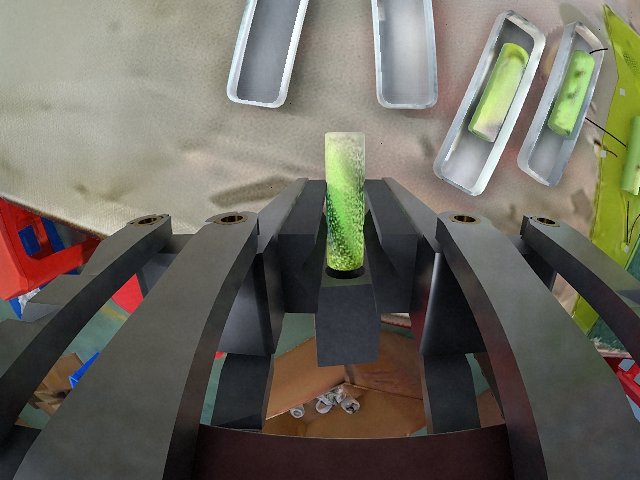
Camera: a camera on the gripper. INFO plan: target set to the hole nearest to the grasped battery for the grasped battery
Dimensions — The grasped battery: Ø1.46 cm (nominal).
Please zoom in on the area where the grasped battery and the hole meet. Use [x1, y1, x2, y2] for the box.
[250, 80, 470, 300]
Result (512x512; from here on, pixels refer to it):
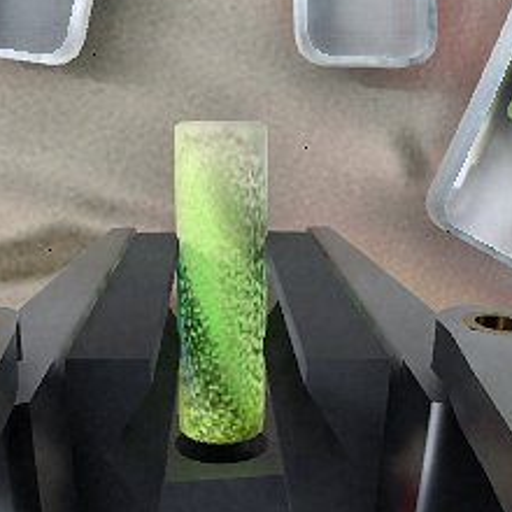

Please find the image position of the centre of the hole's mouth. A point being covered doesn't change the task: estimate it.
[221, 442]

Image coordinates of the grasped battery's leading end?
[221, 428]

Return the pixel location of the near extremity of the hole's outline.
[221, 464]

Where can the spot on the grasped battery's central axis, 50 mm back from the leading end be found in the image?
[220, 135]

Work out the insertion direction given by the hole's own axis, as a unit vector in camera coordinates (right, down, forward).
[0.04, 0.94, 0.35]

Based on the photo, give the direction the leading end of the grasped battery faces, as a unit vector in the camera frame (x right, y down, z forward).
[0.02, 0.95, 0.31]

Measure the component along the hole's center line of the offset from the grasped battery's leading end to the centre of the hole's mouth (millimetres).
4 mm

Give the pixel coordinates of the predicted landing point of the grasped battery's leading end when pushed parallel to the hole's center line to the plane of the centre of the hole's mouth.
[221, 449]

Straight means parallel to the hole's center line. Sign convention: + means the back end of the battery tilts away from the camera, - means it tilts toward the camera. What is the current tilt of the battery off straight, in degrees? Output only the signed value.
+3

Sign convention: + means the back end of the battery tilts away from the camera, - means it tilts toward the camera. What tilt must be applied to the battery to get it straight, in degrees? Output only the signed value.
-3

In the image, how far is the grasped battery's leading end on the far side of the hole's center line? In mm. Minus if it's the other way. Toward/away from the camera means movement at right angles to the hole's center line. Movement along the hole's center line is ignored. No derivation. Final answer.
-3

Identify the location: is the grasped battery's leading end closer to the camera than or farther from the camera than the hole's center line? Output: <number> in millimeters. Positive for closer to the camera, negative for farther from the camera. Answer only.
+3
